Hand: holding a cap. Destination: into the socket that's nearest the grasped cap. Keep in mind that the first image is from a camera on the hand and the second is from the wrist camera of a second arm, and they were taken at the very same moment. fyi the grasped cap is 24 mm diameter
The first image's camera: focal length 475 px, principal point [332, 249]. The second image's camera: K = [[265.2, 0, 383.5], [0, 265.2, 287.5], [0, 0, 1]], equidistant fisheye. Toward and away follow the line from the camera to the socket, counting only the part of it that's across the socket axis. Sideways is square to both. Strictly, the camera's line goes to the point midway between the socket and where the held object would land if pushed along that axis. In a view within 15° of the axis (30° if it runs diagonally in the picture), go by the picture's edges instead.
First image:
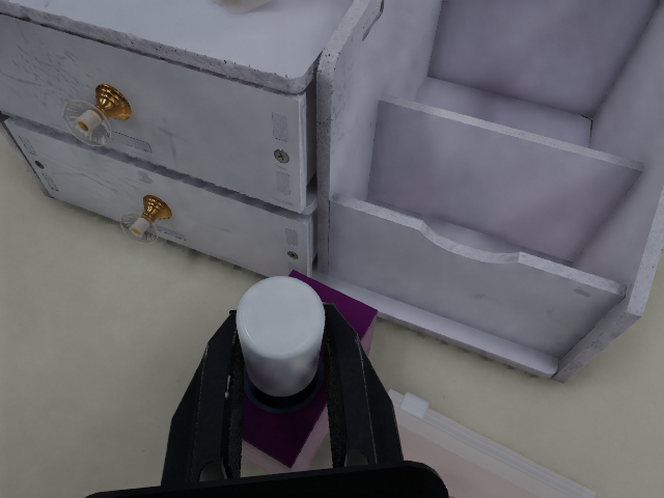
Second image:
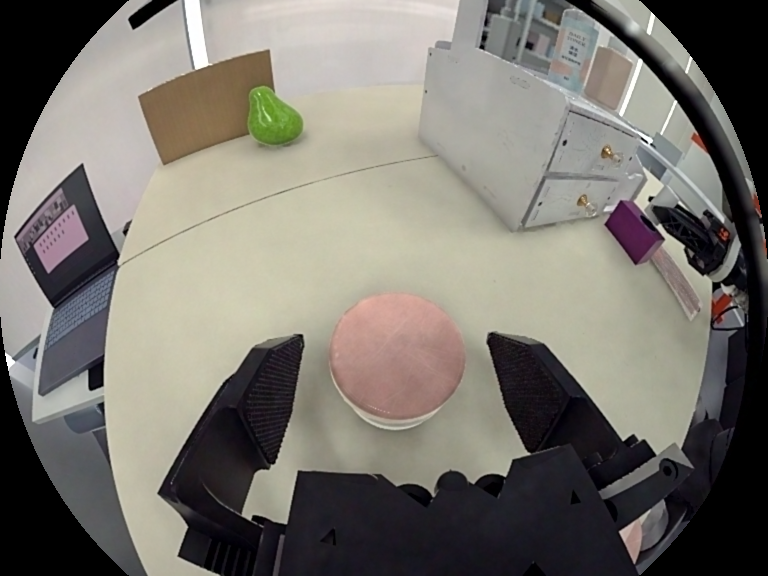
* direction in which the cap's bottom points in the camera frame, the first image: [-0.08, 0.49, 0.87]
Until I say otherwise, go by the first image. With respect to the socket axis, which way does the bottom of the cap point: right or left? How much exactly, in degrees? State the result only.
2.1° left
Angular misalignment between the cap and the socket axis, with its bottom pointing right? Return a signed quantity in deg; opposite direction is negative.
-2.1
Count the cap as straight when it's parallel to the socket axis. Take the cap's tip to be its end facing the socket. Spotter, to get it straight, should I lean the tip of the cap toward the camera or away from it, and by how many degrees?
Toward the camera, 7.2°
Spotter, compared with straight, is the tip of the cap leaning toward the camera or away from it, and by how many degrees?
Away from the camera, 7.2°
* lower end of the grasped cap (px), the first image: [282, 360]
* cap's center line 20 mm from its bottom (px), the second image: [661, 205]
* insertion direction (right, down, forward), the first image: [-0.02, 0.58, 0.81]
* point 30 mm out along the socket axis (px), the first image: [276, 333]
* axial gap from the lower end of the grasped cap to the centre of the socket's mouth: 7.5 mm
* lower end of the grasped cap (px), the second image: [650, 217]
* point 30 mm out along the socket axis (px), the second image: [661, 203]
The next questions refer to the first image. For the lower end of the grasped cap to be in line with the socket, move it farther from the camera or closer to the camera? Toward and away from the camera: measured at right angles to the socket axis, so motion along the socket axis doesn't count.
closer
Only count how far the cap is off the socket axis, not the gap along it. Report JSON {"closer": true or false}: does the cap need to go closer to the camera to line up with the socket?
{"closer": true}
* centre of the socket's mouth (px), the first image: [282, 371]
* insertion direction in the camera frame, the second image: [-0.05, 0.58, 0.82]
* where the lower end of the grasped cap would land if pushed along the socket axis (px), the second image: [647, 222]
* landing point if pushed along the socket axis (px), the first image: [283, 368]
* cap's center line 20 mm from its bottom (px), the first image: [281, 341]
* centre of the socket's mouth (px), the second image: [647, 223]
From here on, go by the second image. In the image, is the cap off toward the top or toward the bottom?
Top
